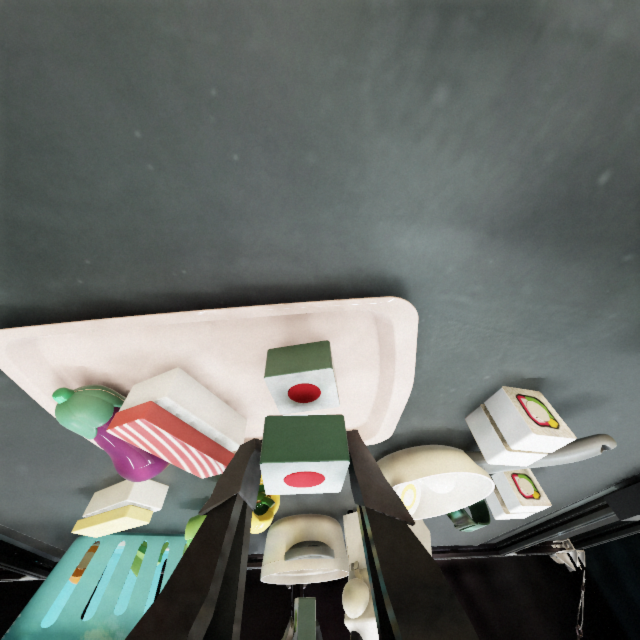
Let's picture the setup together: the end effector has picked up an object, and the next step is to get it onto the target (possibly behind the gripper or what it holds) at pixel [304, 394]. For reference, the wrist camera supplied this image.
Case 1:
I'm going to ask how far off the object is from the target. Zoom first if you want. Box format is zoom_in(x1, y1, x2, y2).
zoom_in(210, 300, 410, 500)
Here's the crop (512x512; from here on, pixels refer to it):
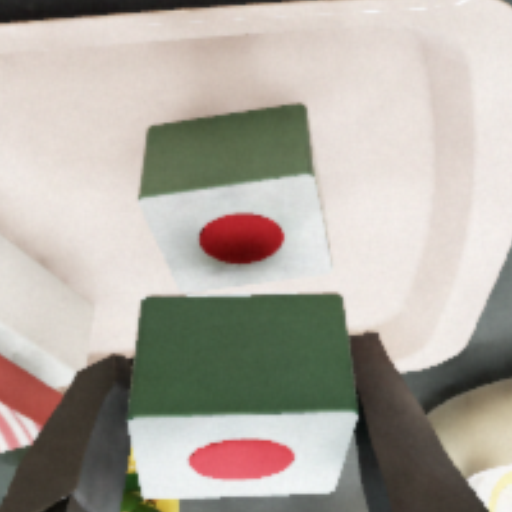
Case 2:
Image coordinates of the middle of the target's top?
x=241, y=240
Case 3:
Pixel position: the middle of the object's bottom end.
x=241, y=341
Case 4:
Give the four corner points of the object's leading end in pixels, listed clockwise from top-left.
x=139, y=292, x=344, y=290, x=324, y=382, x=152, y=386
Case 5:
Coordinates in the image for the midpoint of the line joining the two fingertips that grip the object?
x=241, y=340
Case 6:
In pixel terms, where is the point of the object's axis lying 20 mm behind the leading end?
x=241, y=452
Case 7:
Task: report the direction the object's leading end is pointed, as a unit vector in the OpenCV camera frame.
[-0.05, -0.65, 0.76]
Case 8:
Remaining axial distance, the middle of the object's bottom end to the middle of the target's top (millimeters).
21 mm
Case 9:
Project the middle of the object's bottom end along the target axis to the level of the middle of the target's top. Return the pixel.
x=240, y=248
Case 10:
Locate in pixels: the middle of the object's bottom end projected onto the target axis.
x=242, y=334
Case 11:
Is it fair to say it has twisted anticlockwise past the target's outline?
No
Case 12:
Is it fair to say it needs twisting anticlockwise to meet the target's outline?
Yes
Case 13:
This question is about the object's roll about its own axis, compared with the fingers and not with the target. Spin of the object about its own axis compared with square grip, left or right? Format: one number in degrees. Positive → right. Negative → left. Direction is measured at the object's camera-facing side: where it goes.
7
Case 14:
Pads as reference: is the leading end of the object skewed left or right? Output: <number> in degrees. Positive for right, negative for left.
0
